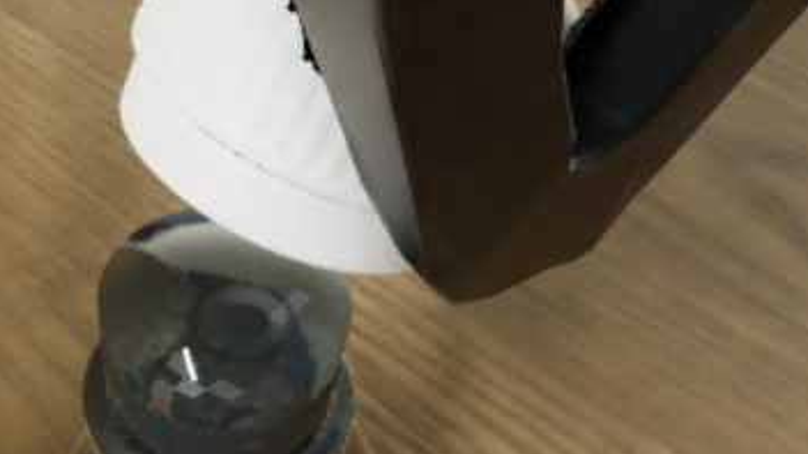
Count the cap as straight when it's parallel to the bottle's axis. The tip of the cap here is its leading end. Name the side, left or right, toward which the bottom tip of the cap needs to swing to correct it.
right
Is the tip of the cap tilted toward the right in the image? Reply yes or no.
no
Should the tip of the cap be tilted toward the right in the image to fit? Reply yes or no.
yes
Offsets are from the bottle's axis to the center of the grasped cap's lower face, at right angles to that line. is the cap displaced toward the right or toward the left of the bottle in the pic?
toward the right
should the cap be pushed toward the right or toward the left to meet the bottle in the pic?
toward the left
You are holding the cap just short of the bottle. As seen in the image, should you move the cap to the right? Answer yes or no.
No
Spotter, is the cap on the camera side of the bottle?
No
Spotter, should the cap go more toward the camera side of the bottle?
Yes
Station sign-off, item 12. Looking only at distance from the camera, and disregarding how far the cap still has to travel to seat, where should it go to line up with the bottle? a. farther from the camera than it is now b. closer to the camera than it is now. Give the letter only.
b
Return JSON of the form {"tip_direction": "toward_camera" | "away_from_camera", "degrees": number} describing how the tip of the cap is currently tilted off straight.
{"tip_direction": "toward_camera", "degrees": 14}
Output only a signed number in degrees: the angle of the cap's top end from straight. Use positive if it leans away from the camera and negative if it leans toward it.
14
